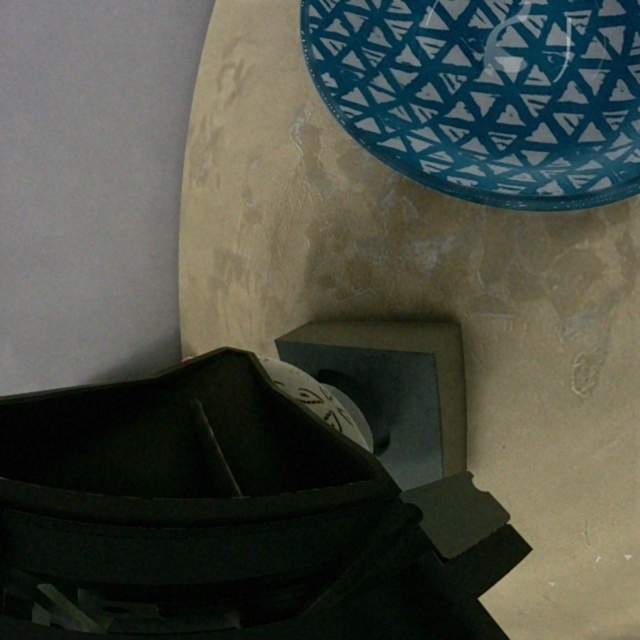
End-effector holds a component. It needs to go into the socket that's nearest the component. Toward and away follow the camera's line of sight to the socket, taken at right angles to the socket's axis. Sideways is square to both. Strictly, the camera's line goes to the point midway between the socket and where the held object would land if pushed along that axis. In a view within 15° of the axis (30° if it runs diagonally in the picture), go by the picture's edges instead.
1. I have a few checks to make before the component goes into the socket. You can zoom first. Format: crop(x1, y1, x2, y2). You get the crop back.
crop(220, 290, 430, 500)
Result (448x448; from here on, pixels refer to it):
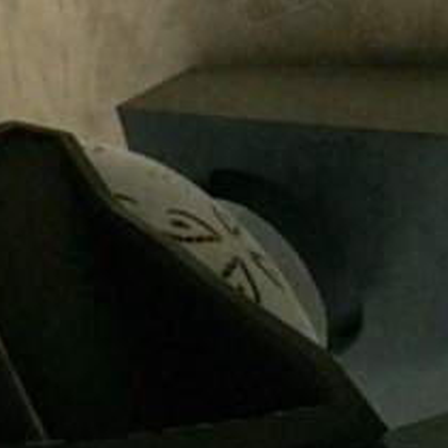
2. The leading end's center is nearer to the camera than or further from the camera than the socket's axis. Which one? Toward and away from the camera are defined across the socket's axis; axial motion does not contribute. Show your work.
Leading end at (251, 287), socket at (263, 271)
Gap along the axis ≈ 10.3 mm
Pushed straight in, it lands at (277, 264)
Its miss has a component of 15.4 px nearer to the camera
Scale that way ≈ 2.26 px/mm
Offset = 15.4 / 2.26 = 6.8 mm
Final answer: nearer
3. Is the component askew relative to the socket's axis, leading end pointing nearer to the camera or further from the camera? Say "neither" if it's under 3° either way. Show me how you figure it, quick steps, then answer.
Leading end at (251, 287)
10 mm back along its center line: (221, 308)
If it were straight, that would be at (224, 310)
The difference has a component of 0.7 px further from the camera
At about 2.12 px/mm, that's 0.7 / 2.12 = 0.3 mm
Its tail end leans asin(0.3 / 10) = 2° that way, so its leading end points nearer to the camera
Final answer: neither
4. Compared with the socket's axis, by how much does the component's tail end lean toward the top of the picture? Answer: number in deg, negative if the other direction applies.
6
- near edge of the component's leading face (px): (296, 248)
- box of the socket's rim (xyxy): [179, 169, 362, 361]
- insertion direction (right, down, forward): [0.66, -0.35, 0.66]
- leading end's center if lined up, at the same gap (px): (237, 293)
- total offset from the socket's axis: 6.9 mm
